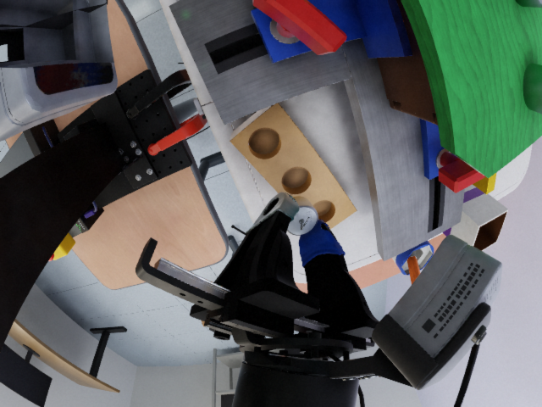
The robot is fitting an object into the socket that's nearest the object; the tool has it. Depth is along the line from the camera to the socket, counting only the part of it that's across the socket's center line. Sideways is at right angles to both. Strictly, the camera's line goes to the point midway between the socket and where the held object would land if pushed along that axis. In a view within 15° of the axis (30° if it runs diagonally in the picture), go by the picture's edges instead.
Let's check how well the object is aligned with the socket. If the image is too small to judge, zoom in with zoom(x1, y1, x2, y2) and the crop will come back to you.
zoom(220, 150, 340, 270)
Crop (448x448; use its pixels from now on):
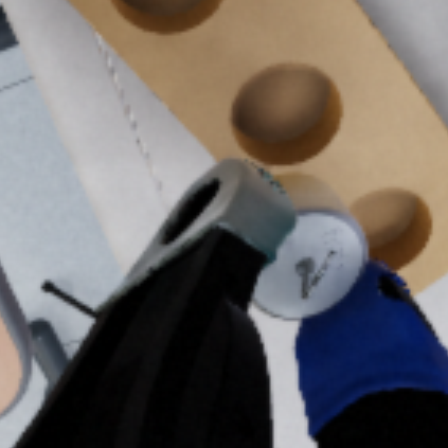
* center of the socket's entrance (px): x=286, y=115
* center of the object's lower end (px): x=284, y=227
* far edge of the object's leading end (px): x=303, y=273
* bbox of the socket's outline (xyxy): [230, 62, 342, 165]
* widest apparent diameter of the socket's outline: 114 px
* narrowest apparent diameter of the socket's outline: 101 px
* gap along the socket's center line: 33.1 mm
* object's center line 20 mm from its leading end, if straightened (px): x=304, y=287
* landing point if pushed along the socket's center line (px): x=256, y=150
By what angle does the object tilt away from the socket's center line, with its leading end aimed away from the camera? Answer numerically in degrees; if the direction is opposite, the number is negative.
0
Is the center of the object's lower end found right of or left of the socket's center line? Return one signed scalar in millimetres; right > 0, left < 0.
-9.3
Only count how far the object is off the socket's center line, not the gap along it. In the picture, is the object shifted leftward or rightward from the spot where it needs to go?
It's shifted leftward.
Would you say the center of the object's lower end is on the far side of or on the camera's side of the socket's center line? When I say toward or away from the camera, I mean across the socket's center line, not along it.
far side
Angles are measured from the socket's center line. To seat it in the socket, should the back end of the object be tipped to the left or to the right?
left
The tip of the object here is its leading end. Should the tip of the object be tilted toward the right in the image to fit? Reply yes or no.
yes
